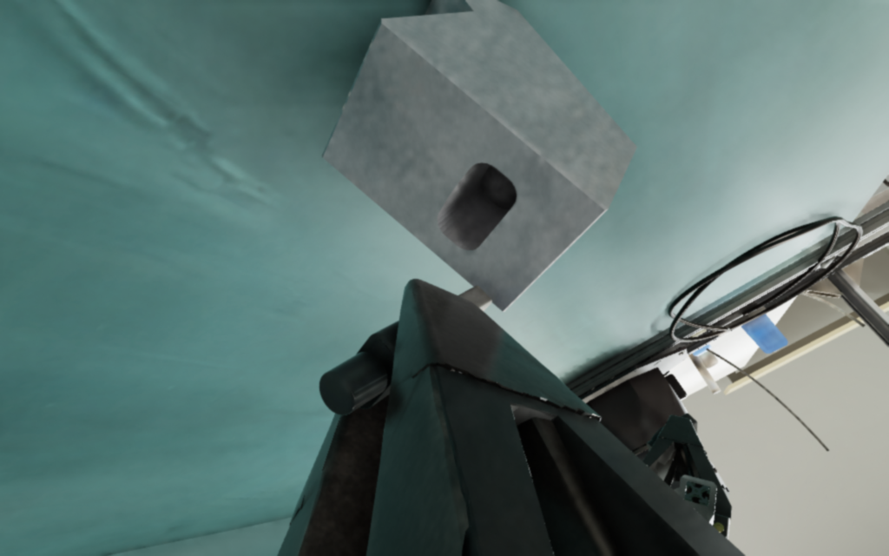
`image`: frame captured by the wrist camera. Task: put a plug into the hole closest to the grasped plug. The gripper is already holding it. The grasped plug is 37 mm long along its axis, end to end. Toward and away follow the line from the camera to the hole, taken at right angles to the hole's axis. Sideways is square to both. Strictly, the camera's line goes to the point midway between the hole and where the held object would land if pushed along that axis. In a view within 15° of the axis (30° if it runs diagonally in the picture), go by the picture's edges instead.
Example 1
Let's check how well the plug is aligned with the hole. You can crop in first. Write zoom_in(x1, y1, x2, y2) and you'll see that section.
zoom_in(150, 116, 590, 556)
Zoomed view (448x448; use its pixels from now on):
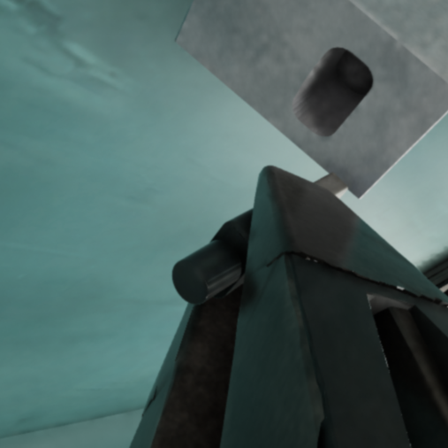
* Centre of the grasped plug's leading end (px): (323, 199)
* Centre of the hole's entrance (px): (330, 93)
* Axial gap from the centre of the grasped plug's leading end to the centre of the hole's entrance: 2.9 mm
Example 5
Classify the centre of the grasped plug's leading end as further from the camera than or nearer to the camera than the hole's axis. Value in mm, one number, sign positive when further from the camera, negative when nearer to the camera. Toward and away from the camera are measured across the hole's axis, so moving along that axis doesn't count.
16.9
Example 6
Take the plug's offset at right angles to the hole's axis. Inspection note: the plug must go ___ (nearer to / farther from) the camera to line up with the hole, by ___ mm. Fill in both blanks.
Nearer to, 16.9 mm
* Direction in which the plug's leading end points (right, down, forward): [0.52, -0.24, 0.82]
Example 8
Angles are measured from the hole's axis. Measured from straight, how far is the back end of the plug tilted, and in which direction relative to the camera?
6°, toward the camera
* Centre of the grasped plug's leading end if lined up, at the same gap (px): (323, 99)
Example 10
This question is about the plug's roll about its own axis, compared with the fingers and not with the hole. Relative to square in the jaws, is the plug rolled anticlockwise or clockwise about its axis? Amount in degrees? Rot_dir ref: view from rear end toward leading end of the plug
Anticlockwise, 1°
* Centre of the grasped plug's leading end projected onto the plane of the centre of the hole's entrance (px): (328, 191)
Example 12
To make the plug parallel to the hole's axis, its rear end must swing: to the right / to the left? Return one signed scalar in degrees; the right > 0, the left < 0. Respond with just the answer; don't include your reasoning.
12
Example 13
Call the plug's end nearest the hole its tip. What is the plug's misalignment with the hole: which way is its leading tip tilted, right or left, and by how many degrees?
Right, 12 degrees
